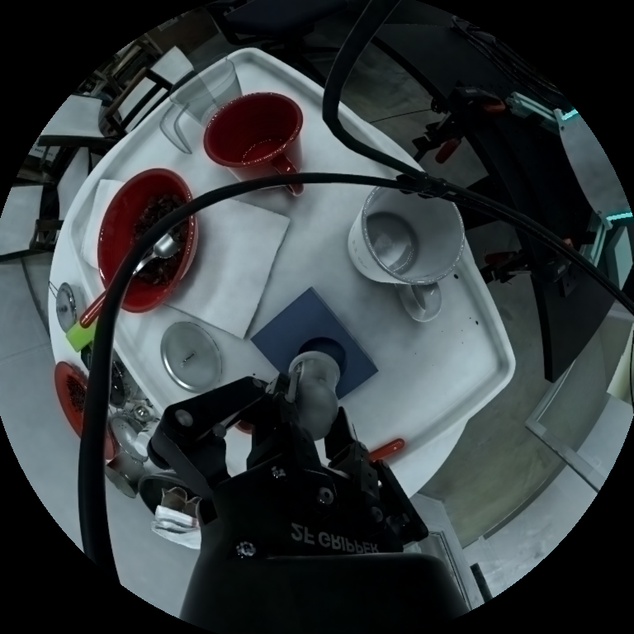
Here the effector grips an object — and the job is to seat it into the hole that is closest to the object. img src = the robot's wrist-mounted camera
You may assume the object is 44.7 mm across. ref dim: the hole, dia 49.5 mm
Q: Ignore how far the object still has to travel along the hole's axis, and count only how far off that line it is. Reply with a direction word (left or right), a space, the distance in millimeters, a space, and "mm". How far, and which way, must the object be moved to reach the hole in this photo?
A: right 6.1 mm
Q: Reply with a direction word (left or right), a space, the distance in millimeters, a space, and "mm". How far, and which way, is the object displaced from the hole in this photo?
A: left 6.1 mm
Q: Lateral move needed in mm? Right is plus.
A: 6.1 mm
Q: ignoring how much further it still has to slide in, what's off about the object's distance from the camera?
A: it's too far
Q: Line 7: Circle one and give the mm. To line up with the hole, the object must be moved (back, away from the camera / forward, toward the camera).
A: Forward, toward the camera, 3.4 mm
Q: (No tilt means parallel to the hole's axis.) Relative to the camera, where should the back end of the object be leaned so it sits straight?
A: Toward the camera
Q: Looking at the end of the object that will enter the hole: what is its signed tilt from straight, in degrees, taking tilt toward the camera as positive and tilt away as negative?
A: 6°
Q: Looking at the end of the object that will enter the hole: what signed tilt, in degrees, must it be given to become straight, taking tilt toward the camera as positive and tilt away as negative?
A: -6°
